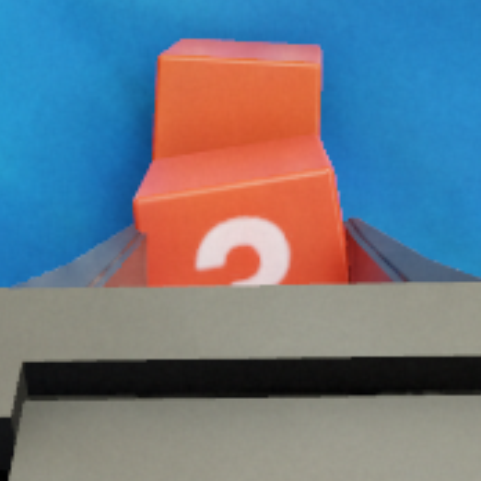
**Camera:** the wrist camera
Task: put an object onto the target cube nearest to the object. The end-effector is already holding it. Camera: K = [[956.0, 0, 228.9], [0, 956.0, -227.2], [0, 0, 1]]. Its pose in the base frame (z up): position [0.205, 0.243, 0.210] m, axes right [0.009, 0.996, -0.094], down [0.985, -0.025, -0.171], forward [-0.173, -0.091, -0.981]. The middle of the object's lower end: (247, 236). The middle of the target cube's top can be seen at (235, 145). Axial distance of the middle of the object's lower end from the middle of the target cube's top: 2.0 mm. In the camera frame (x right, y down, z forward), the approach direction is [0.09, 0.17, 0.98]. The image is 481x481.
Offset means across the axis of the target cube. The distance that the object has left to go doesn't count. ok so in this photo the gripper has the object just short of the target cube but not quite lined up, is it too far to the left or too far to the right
too far to the right
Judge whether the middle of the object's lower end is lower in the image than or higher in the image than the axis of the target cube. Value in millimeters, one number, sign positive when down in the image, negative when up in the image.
14.3
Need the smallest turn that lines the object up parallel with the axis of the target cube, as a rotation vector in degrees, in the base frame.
[4, 2, 0]
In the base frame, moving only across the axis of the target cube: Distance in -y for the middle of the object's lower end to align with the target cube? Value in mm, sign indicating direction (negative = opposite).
2.3
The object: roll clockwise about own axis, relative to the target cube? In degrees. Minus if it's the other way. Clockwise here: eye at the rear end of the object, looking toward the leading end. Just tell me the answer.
-11
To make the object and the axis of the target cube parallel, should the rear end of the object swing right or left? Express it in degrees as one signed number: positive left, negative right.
4
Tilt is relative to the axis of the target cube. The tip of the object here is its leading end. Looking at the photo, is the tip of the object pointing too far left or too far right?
It's pointing too far left.
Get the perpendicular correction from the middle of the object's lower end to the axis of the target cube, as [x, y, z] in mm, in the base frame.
[-14.4, -2.3, 0.0]
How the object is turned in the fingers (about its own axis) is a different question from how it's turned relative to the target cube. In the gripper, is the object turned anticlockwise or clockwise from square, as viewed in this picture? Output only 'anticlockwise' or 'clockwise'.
anticlockwise
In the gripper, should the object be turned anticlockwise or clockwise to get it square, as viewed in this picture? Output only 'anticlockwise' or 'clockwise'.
clockwise
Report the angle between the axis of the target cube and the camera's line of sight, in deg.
12
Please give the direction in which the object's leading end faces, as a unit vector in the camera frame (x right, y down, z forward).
[0.02, 0.20, 0.98]
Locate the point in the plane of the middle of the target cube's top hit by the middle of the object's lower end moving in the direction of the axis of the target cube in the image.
(248, 232)
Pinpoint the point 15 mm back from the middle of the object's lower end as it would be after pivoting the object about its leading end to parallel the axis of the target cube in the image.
(240, 265)
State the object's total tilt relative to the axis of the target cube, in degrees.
5
